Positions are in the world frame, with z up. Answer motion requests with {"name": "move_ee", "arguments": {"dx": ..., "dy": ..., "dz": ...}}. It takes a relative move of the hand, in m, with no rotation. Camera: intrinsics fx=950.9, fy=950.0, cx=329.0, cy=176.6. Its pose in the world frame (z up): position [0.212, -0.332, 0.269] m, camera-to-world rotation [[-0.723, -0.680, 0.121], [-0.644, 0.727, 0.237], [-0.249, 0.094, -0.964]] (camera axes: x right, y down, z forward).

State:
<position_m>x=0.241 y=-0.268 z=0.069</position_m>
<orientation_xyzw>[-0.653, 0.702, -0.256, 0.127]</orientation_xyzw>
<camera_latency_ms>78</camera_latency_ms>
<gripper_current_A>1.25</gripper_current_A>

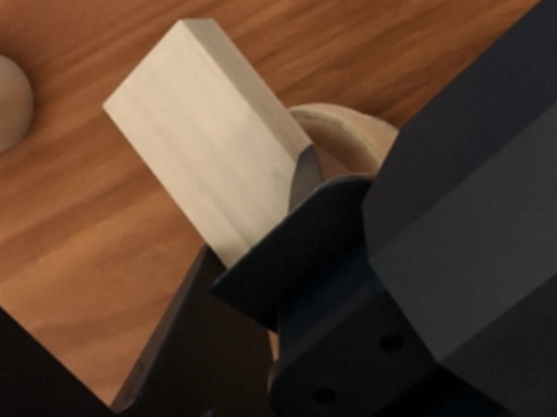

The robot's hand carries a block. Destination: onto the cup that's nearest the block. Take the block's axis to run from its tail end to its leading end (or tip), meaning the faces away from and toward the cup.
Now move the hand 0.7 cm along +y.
{"name": "move_ee", "arguments": {"dx": 0.000, "dy": 0.007, "dz": 0.000}}
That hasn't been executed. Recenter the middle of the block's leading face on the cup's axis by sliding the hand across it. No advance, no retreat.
{"name": "move_ee", "arguments": {"dx": 0.000, "dy": 0.001, "dz": 0.000}}
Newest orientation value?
[-0.653, 0.702, -0.256, 0.127]
